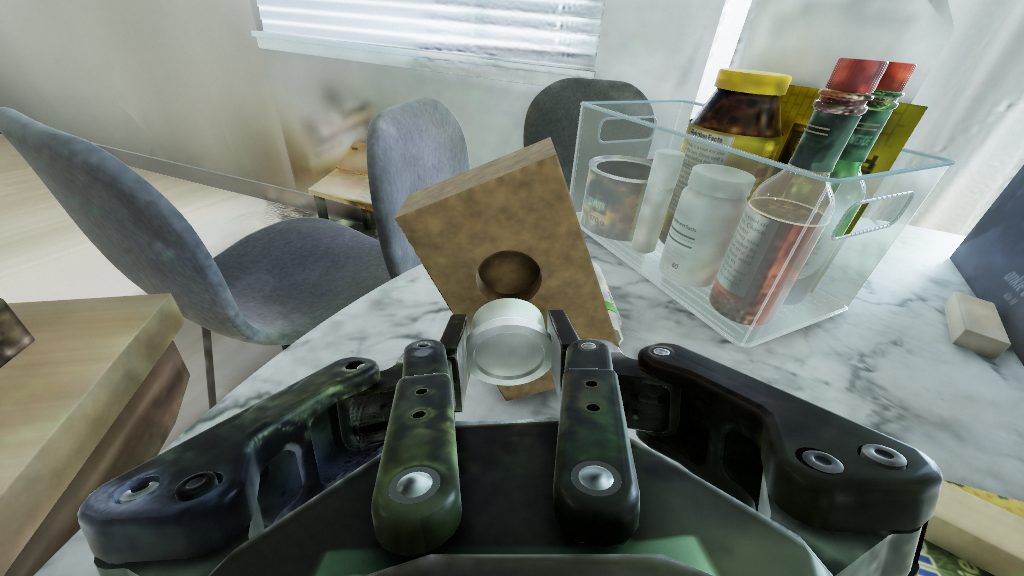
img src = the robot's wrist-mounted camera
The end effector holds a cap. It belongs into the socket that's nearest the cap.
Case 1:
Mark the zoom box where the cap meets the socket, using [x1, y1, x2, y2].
[400, 210, 580, 390]
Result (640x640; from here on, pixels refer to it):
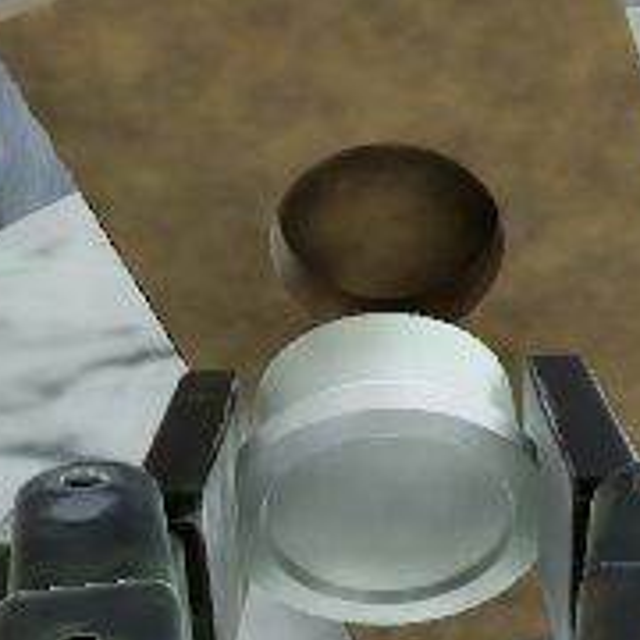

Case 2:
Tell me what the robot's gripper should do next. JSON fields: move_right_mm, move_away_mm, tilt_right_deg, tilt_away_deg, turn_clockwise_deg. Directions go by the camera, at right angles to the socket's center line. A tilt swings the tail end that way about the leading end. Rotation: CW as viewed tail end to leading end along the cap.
{"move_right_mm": 0.5, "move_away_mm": -0.1, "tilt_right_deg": -2, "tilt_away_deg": -6, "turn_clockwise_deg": 0}
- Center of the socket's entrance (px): [387, 246]
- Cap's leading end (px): [383, 408]
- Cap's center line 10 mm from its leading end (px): [386, 475]
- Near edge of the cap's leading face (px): [383, 311]
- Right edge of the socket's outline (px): [504, 246]
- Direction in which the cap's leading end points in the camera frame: [-0.04, -0.64, 0.77]
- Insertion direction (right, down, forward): [-0.01, -0.56, 0.83]
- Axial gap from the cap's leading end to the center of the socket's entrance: 33.2 mm
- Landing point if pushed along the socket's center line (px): [384, 247]
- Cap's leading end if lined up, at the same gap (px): [388, 407]
